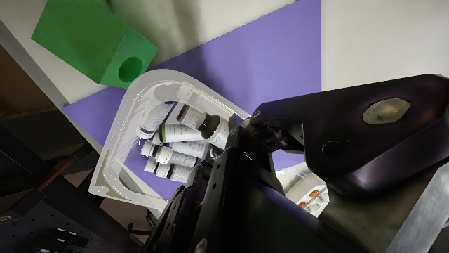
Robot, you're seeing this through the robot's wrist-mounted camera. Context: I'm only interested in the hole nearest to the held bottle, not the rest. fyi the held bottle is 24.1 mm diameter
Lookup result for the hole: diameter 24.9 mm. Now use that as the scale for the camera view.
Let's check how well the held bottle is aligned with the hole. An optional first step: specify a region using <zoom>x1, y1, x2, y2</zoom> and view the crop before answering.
<zoom>30, 0, 280, 250</zoom>
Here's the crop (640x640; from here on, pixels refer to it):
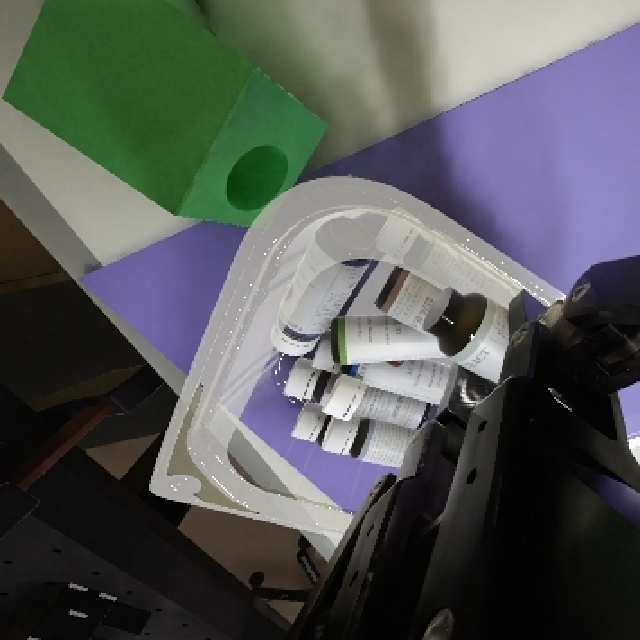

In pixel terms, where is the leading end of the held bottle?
(437, 308)

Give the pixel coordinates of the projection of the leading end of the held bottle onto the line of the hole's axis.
(441, 307)

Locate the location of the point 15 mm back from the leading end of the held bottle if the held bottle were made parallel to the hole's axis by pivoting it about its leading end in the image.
(476, 335)

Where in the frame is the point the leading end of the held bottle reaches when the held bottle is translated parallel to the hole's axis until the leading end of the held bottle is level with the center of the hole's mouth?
(231, 163)

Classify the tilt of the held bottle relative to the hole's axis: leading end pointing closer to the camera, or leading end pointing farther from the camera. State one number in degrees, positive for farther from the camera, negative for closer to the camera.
-20

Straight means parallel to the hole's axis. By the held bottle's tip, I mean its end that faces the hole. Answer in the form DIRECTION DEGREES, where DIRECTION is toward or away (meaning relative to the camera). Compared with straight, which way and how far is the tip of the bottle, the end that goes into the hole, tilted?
toward 20

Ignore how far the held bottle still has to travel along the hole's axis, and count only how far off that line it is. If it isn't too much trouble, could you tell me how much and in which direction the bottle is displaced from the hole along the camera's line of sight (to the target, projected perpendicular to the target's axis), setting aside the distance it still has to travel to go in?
14 mm toward the camera

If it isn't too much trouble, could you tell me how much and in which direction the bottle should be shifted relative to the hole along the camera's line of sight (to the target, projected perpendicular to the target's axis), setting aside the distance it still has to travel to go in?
14 mm away from the camera

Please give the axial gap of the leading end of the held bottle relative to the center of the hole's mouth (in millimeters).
74

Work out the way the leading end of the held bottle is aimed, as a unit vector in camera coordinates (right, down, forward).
[-0.76, -0.49, -0.42]
